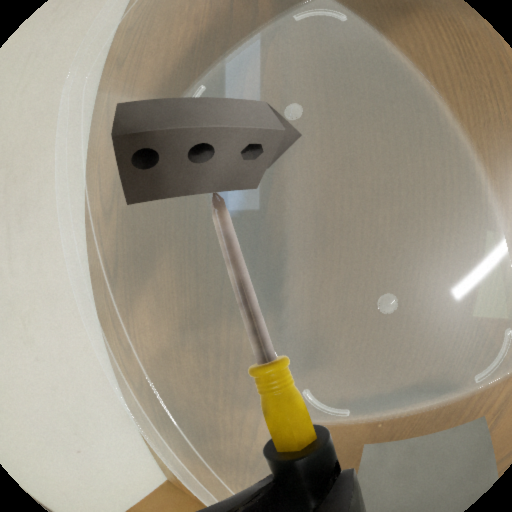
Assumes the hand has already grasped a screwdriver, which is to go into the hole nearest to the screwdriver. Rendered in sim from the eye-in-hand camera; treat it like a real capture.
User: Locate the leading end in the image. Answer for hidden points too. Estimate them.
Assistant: (214, 193)
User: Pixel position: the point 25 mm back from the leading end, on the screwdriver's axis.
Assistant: (238, 272)
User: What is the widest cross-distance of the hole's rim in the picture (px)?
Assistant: 28
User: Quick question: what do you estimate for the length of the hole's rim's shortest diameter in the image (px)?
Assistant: 19
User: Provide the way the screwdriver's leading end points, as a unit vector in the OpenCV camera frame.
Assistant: [-0.31, -0.90, 0.31]
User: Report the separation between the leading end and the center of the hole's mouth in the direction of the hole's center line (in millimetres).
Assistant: 16.7
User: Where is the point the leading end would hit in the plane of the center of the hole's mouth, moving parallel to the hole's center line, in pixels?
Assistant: (203, 156)
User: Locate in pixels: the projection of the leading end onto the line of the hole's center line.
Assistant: (212, 190)
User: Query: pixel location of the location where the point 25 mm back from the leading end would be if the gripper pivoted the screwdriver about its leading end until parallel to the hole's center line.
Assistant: (239, 271)
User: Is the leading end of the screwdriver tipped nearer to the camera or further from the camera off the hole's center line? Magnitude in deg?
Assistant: 1° nearer
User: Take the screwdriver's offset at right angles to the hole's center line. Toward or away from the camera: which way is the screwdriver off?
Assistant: Away from the camera
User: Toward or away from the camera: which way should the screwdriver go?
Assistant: Toward the camera
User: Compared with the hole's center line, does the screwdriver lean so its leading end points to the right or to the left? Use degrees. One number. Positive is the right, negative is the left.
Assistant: 1
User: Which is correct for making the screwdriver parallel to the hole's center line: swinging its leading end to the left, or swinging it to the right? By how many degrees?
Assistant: 1° left
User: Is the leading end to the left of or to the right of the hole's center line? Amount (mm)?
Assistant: 0.4 mm right
